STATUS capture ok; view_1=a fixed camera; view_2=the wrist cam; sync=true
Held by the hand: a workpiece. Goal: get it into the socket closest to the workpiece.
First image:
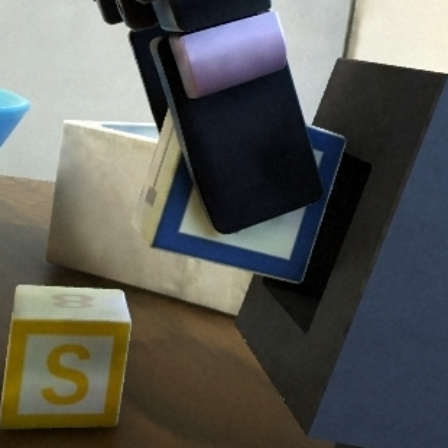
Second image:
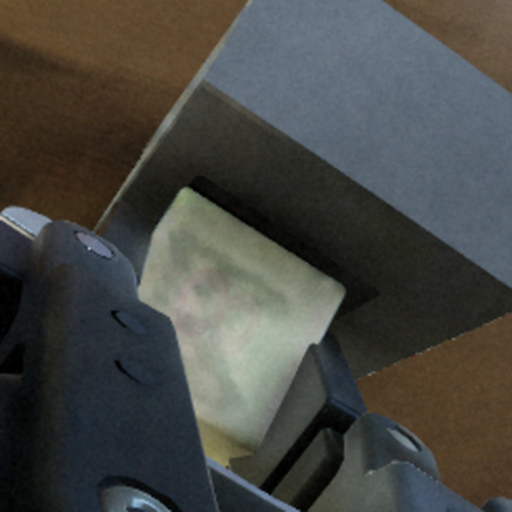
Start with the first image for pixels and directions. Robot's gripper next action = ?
Swing the workpiece's tail end 2.1 deg up in the image, pivoting on its leading end. Turn it 4.8 deg clockwise, as seen from its tail end. Move the workpiece 4.8 mm down in the image and 2.0 mm closer to the camera. Then guide it straight in.
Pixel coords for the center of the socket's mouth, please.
(312, 229)
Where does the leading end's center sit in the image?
(303, 202)
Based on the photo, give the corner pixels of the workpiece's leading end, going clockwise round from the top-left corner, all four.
(304, 131), (349, 137), (302, 286), (264, 258)
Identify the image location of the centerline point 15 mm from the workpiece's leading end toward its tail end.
(235, 182)
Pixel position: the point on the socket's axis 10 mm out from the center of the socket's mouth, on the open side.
(268, 215)
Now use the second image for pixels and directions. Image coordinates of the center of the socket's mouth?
(249, 269)
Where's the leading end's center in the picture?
(239, 266)
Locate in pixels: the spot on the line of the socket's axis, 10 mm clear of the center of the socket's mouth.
(224, 316)
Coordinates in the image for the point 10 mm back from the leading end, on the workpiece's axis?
(210, 315)
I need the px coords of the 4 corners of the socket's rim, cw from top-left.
(199, 172), (383, 293), (289, 345), (134, 246)
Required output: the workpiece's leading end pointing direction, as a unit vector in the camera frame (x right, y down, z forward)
[0.49, -0.72, 0.49]
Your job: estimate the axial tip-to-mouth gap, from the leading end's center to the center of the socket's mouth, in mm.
3.0
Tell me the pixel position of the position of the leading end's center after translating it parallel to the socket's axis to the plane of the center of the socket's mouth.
(247, 252)
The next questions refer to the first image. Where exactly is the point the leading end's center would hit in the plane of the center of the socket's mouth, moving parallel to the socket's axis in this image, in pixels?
(316, 206)
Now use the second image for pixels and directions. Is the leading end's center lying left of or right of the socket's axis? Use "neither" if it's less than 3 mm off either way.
neither
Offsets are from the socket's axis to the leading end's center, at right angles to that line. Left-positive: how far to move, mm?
-1.6 mm
